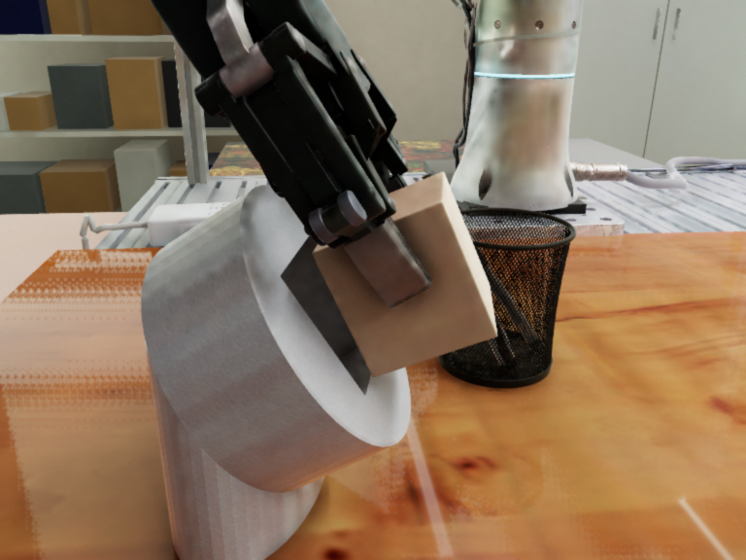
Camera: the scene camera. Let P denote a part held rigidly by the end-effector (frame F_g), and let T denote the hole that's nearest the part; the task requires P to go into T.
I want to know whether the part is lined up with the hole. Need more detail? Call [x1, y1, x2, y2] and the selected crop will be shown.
[130, 90, 470, 430]
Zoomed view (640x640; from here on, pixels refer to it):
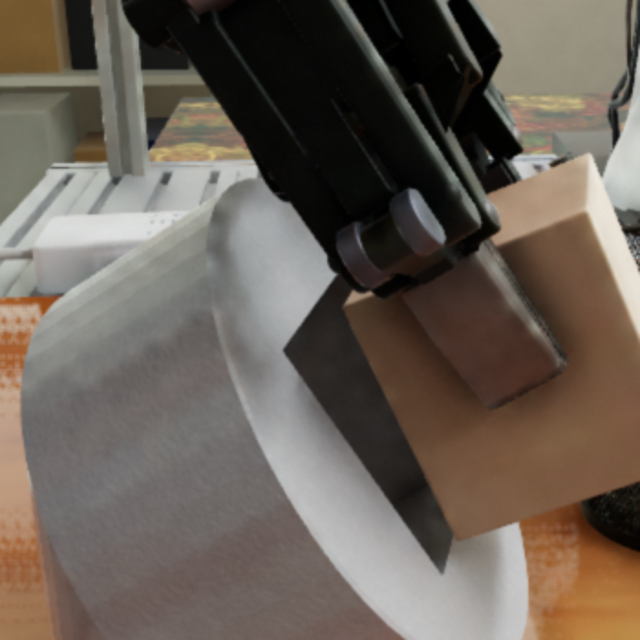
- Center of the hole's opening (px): (388, 412)
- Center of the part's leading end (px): (418, 380)
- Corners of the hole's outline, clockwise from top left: (340, 268), (472, 461), (442, 577), (282, 350)
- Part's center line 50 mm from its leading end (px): (605, 310)
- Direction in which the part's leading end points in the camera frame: [-0.91, 0.34, 0.25]
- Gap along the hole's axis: 10 mm
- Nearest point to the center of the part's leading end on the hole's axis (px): (420, 394)
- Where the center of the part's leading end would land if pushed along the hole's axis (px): (387, 397)
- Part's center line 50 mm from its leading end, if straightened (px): (591, 283)
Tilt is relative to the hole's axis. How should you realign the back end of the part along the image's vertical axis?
Tilt it up
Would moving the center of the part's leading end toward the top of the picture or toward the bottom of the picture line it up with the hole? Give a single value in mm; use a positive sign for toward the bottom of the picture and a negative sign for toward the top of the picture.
3
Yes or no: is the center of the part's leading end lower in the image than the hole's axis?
No
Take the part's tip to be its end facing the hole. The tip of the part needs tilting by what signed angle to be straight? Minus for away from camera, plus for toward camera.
-3.0°
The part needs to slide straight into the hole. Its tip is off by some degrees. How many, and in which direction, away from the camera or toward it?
3.0 degrees, toward the camera.
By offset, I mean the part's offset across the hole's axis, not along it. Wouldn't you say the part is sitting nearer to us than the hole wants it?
No
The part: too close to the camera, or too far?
Too far
